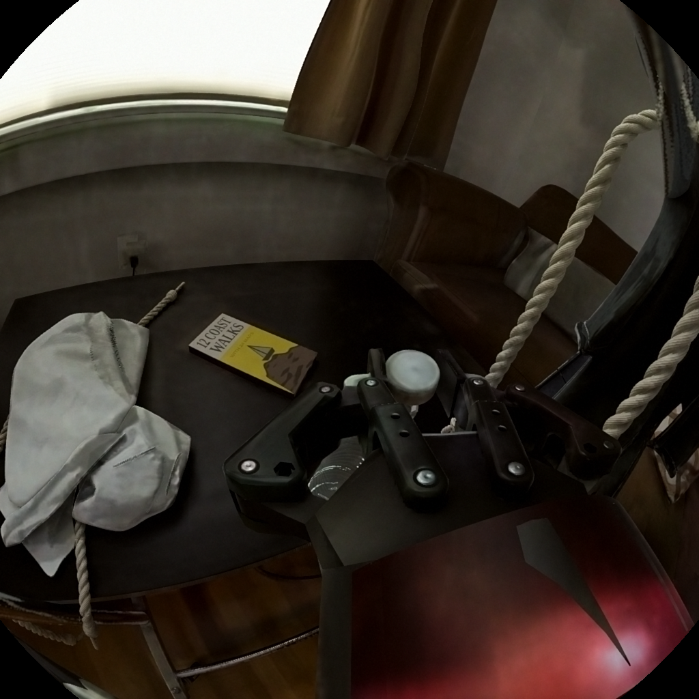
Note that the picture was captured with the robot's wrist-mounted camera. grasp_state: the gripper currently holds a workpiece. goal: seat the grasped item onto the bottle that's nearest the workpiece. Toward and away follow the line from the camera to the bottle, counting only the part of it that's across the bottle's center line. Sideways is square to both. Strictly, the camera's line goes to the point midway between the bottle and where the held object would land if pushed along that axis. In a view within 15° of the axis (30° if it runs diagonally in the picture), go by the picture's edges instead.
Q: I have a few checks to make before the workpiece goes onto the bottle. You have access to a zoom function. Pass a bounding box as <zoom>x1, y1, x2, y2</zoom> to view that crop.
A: <zoom>350, 340, 450, 440</zoom>
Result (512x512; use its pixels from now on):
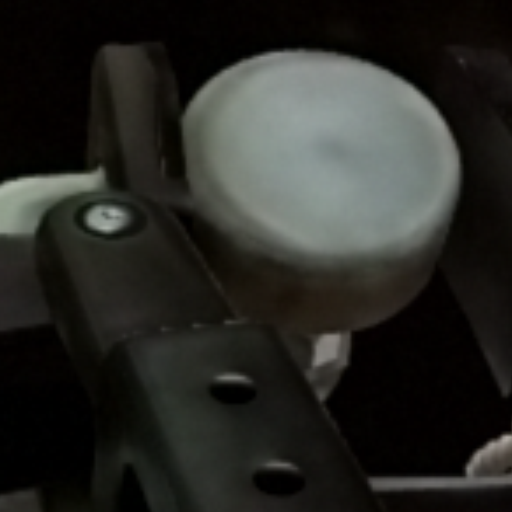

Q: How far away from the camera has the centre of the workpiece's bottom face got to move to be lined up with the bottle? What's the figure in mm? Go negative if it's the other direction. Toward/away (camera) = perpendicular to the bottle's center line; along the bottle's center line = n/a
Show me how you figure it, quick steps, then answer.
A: Leading end at [304, 220], bottle at [262, 304]
Gap along the axis ≈ 18.8 mm
Pushed straight on, it lands at [239, 327]
Its miss has a component of 32.1 px nearer to the camera
Scale that way ≈ 6.1 px/mm
Offset = 32.1 / 6.1 = 5.3 mm
=> 5.3

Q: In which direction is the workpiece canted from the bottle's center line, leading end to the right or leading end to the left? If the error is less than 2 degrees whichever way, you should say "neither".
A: right

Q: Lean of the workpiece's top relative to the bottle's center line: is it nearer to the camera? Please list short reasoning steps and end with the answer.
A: Leading end at [304, 220]
10 mm back along its center line: [318, 161]
If it were straight, that would be at [342, 157]
The difference has a component of 12.9 px nearer to the camera
At about 6.1 px/mm, that's 12.9 / 6.1 = 2.1 mm
Its top leans asin(2.1 / 10) = 12° that way, so its leading end points further from the camera
=> yes
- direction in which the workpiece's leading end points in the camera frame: [0.01, 0.69, 0.73]
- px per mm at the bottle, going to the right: 8.5
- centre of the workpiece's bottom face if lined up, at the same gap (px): [327, 197]
